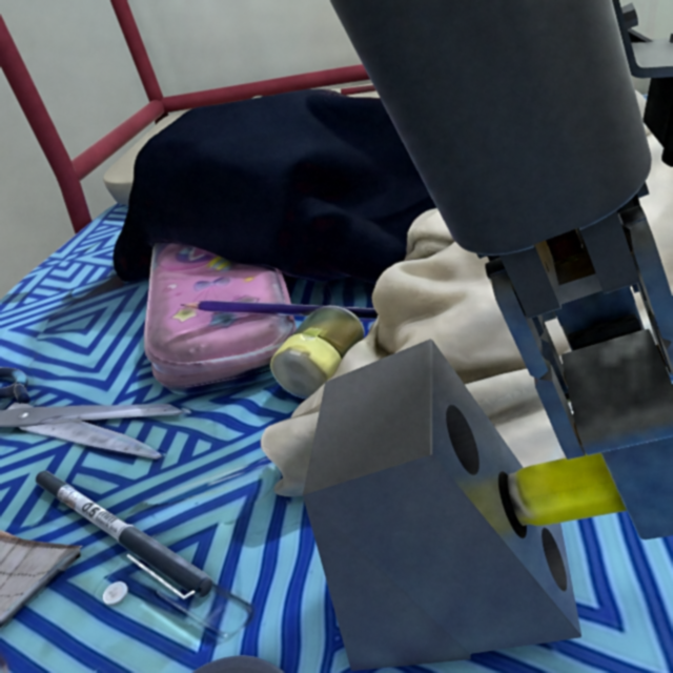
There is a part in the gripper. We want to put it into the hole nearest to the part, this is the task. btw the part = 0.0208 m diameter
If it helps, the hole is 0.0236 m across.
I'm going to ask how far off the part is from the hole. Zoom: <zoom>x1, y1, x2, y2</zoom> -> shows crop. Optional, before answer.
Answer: <zoom>480, 410, 670, 600</zoom>
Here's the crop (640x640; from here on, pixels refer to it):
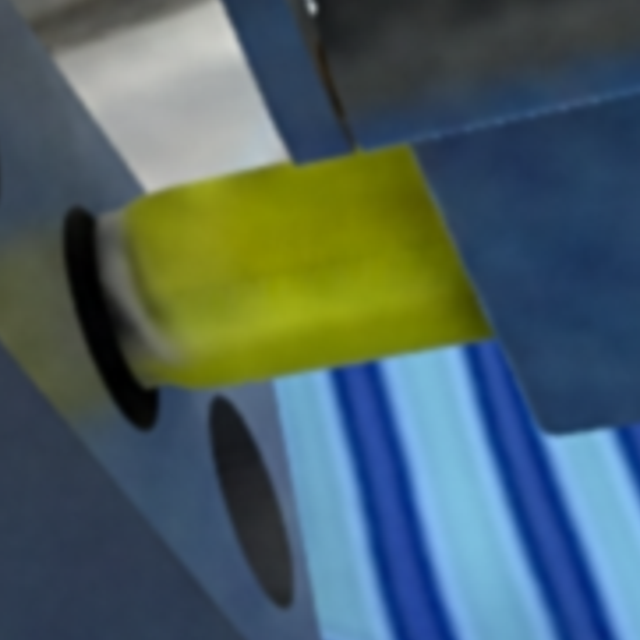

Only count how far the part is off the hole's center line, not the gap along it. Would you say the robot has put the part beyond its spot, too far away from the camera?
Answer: Yes

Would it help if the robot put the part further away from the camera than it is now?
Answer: No

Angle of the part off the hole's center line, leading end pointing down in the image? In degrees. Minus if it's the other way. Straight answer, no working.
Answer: -3

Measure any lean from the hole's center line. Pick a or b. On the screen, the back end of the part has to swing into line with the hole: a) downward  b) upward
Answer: b

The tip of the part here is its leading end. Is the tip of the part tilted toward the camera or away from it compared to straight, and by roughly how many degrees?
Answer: Toward the camera, 3°
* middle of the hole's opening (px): (111, 316)
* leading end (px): (125, 299)
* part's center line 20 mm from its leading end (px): (315, 261)
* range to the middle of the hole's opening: 22.9 cm
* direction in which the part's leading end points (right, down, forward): [-0.86, 0.31, 0.41]
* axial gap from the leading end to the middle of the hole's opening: 1 mm
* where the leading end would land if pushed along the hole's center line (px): (117, 301)
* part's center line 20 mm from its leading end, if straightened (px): (310, 251)
